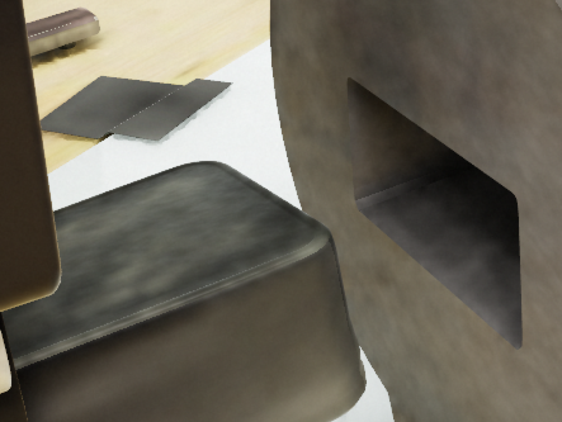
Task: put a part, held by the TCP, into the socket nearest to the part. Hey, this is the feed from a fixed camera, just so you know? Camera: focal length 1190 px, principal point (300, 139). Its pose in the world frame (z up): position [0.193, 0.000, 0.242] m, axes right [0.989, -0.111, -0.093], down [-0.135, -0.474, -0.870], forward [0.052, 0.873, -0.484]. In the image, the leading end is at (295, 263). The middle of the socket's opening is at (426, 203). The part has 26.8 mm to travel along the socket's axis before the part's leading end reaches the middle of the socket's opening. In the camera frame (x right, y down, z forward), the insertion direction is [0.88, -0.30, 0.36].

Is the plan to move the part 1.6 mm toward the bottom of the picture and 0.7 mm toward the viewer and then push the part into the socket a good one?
Not yet. That move goes the wrong way. Roll the part 10 deg clockwise, as seen from its rear end. Move the part 1.6 mm toward the top of the picture and 0.7 mm toward the viewer. Then slide it straight in.
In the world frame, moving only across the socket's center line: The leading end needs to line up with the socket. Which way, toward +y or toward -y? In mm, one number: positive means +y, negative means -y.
0.3
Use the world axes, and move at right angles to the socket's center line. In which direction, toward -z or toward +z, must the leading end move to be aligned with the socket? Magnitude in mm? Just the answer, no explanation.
+z, 1.7 mm
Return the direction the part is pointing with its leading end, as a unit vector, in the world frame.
[0.92, 0.38, 0.01]
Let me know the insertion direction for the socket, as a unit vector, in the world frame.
[0.93, 0.36, 0.00]
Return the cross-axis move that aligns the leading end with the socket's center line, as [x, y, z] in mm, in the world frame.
[-0.1, 0.3, 1.7]
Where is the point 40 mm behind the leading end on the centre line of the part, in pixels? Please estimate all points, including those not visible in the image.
(72, 354)
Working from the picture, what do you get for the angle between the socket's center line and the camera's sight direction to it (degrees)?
64 deg
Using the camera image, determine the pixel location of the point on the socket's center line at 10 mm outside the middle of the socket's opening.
(378, 222)
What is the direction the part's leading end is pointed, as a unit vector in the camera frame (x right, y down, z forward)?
[0.87, -0.32, 0.38]
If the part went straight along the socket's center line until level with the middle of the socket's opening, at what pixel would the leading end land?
(428, 212)
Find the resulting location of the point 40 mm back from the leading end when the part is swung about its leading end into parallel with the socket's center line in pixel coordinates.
(70, 348)
